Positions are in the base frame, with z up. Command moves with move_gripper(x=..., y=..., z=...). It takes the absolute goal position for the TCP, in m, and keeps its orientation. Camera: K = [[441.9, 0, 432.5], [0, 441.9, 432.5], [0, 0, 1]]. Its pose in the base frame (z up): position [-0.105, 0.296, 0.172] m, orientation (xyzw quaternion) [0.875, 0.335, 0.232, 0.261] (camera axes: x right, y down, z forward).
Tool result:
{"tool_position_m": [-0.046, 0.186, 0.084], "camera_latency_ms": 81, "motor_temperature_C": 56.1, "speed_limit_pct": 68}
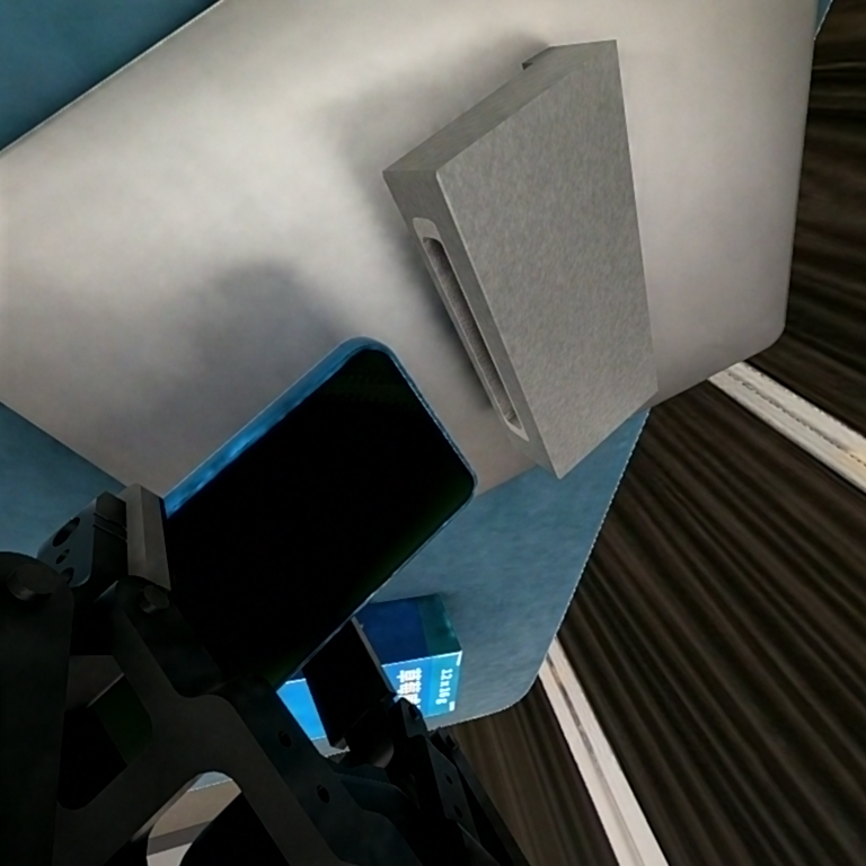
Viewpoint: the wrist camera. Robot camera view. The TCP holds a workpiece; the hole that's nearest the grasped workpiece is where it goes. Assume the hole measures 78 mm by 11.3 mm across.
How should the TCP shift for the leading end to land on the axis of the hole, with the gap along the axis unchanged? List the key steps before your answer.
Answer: Now at [-0.046, 0.186, 0.084]
Move by [-0.006, 0.000, -0.005]
x: -0.046 - 0.006 = -0.052
y: 0.186 + 0.000 = 0.186
z: 0.084 - 0.005 = 0.079
So: move_gripper(x=-0.052, y=0.186, z=0.079)
